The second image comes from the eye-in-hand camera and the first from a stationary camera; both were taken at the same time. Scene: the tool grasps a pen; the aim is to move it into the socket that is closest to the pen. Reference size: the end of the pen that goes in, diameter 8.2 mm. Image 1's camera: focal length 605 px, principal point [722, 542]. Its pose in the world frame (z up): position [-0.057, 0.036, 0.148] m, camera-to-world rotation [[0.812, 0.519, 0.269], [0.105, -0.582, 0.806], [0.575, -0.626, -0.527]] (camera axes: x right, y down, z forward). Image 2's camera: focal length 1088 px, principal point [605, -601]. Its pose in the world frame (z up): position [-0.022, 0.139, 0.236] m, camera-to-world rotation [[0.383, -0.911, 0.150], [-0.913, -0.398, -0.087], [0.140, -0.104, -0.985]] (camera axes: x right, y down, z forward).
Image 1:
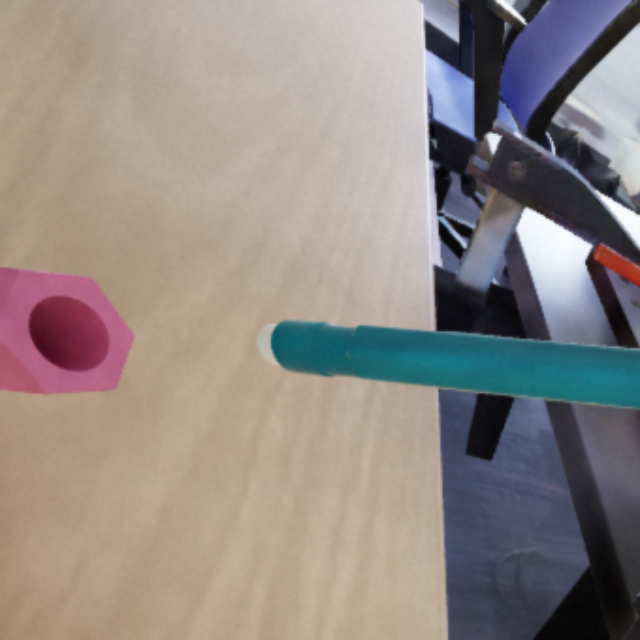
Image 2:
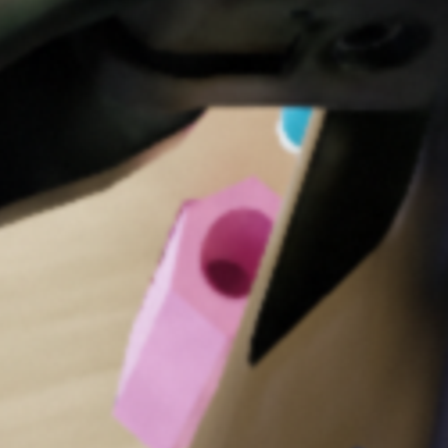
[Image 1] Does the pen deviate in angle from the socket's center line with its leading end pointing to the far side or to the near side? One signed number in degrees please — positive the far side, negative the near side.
8

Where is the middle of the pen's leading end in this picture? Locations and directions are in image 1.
[273, 344]

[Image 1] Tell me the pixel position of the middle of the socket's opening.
[71, 334]

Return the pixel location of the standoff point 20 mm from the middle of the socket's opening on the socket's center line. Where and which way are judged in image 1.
[190, 346]

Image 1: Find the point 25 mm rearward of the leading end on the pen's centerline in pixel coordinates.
[412, 358]

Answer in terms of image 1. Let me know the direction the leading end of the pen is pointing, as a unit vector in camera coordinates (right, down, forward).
[-0.98, -0.14, 0.17]

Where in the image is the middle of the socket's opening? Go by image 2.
[241, 251]

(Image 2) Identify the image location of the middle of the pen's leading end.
[299, 129]

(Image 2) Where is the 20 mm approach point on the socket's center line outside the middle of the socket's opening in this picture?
[277, 176]

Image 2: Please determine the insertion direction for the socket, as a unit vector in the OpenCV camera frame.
[-0.39, 0.84, 0.39]

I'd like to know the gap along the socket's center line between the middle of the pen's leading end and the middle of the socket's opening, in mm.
34.1

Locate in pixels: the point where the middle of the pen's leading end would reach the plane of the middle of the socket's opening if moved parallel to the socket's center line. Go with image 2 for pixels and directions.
[235, 262]

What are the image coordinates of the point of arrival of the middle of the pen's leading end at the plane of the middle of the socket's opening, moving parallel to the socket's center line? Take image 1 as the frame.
[67, 324]

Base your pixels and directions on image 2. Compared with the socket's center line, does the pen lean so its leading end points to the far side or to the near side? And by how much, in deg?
2 degrees to the far side
